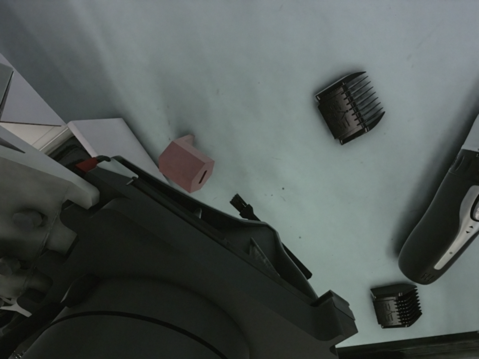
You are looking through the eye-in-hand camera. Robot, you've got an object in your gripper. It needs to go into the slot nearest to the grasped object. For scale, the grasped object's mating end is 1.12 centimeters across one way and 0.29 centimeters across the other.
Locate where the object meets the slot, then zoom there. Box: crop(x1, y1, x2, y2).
crop(180, 140, 280, 240)
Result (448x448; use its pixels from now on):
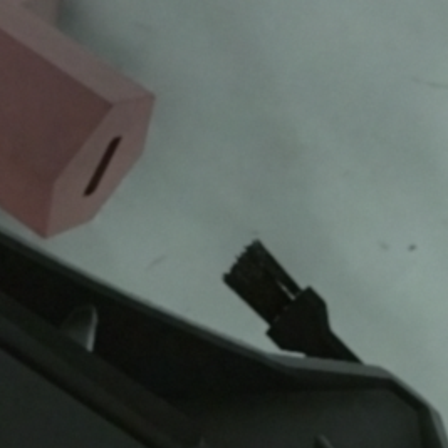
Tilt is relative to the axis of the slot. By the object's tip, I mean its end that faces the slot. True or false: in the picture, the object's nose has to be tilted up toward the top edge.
False
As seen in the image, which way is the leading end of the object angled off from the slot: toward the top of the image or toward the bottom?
top
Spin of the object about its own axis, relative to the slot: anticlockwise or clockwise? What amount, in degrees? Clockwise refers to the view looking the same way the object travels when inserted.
15° anticlockwise
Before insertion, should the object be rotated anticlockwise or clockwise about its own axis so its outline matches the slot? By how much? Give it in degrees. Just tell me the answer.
15° clockwise
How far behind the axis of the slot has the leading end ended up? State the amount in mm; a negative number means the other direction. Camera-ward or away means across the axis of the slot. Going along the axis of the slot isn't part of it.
4.4
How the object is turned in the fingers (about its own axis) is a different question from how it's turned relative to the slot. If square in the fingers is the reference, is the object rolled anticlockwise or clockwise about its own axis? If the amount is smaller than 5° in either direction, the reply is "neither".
Anticlockwise
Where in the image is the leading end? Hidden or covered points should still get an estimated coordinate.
[235, 256]
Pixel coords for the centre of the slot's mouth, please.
[102, 167]
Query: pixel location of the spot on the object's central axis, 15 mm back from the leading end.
[295, 319]
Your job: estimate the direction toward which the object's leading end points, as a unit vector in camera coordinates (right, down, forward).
[-0.69, -0.70, 0.21]
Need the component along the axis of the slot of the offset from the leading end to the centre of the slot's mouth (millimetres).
27.9
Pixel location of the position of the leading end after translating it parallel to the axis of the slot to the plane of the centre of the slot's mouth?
[110, 170]
